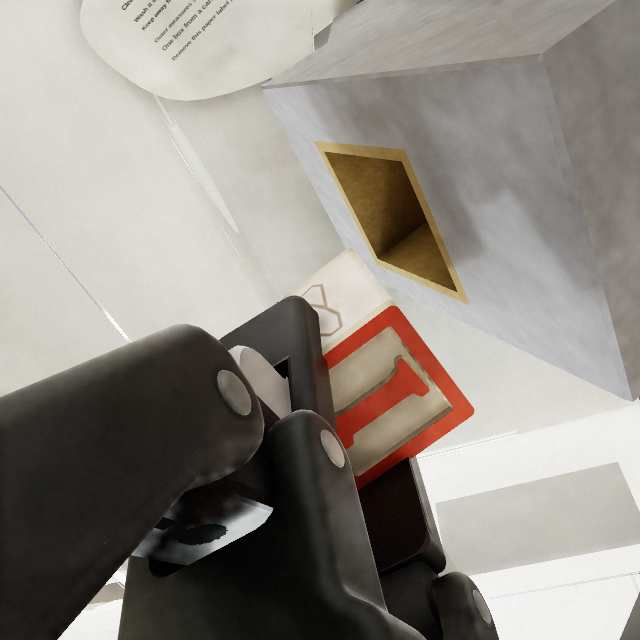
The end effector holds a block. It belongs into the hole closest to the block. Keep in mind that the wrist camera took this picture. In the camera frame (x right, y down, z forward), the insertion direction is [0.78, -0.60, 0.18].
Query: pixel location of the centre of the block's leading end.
(410, 323)

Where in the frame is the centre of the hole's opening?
(387, 218)

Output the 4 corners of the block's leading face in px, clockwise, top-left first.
(350, 245), (394, 302), (477, 412), (420, 338)

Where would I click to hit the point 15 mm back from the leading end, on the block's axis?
(349, 368)

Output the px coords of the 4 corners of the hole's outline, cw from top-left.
(323, 151), (401, 161), (458, 292), (377, 259)

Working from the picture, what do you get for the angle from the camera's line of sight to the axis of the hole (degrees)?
68°

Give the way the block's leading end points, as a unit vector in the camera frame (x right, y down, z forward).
[0.79, -0.60, -0.11]

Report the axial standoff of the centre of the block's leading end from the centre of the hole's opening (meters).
0.0138 m

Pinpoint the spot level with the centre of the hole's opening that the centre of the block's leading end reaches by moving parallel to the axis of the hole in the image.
(461, 282)

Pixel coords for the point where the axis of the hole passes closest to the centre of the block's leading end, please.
(339, 254)

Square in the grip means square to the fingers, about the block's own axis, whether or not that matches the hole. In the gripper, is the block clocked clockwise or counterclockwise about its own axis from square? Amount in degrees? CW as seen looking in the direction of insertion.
Counterclockwise, 2°

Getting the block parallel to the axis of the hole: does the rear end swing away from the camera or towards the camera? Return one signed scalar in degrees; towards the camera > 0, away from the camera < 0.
+17

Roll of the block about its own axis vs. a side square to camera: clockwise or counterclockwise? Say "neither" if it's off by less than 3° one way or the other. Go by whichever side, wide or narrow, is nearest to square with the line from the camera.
Clockwise

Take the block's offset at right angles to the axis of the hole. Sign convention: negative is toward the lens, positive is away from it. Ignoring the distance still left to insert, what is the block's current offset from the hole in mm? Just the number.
-10.1

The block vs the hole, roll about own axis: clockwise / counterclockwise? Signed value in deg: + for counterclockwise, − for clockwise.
+4
